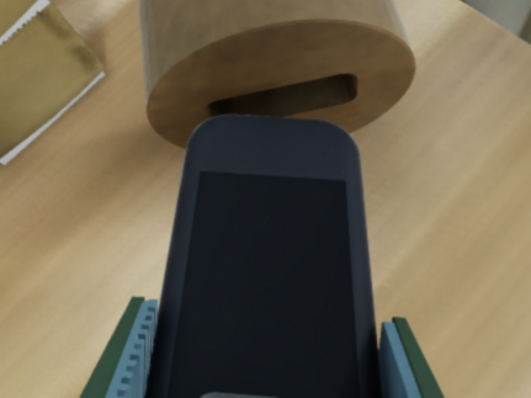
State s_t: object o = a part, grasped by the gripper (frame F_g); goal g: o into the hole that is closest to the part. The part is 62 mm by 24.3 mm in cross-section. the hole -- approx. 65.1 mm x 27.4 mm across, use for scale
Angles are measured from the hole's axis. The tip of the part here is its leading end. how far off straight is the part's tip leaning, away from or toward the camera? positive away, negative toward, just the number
+17°

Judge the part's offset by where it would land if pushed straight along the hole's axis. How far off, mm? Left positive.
5.6 mm

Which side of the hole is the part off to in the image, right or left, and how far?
Left, 5.6 mm

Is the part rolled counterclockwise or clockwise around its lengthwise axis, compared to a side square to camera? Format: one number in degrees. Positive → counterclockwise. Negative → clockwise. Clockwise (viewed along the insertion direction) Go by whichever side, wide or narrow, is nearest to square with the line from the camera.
-2

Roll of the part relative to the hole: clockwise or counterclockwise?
Clockwise

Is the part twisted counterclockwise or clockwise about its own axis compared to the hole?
Clockwise
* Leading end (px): [273, 131]

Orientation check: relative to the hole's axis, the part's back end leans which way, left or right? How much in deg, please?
Left, 10°

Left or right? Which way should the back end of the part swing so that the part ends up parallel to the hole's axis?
Right
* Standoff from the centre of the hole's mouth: 2.13 cm
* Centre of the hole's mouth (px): [281, 102]
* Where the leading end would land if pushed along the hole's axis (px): [264, 83]

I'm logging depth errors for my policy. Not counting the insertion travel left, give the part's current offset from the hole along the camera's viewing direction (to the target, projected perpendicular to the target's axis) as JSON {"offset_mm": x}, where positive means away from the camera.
{"offset_mm": -19.4}

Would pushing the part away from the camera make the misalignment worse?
No
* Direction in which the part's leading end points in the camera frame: [0.07, -0.72, 0.69]
